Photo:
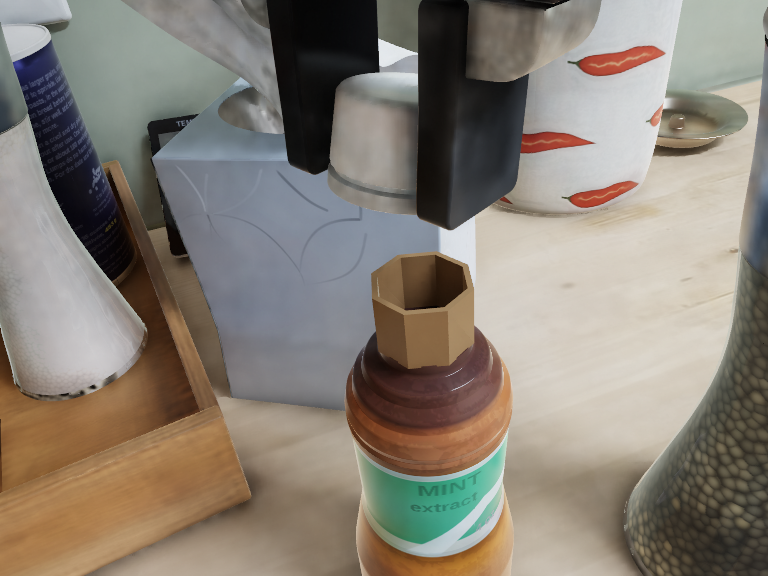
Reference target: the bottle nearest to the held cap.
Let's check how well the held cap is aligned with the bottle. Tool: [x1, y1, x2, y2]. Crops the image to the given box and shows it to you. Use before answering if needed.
[190, 0, 600, 410]
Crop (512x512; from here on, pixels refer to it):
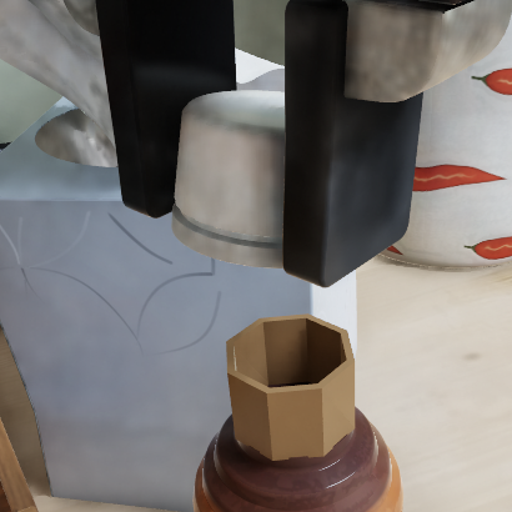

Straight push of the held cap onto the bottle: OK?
Not yet. Tilt the held cap's back end 9° to the left and 8° toward the viewer, pivoting on its bottom. Shift the held cap 2 mm to the right and 3 mm away from the viewer. Then slide it straight on.
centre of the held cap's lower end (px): (265, 232)
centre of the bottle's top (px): (288, 351)
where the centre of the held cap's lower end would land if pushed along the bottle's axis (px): (275, 362)
